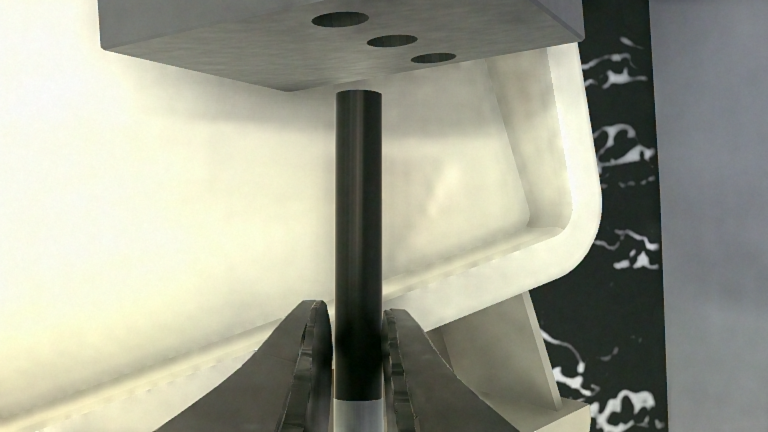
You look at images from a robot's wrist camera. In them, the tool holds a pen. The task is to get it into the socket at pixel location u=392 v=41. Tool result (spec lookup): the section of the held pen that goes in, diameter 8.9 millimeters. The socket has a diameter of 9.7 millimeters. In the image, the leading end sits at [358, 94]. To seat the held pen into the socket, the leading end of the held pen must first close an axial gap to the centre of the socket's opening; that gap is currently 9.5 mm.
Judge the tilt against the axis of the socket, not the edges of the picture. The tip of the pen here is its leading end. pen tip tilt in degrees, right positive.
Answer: 4

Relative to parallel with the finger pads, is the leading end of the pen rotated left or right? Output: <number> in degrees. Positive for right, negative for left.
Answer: 0

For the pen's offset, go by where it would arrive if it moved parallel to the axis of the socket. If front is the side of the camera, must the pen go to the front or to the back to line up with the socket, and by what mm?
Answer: To the front, 1.3 mm.

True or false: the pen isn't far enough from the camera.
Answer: False

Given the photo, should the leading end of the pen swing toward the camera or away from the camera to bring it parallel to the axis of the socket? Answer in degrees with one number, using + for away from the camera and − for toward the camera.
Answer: -2

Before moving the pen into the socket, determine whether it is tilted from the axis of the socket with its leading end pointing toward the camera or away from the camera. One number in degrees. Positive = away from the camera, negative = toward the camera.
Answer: 2
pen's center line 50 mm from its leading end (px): [358, 359]
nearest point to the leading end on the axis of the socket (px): [395, 90]
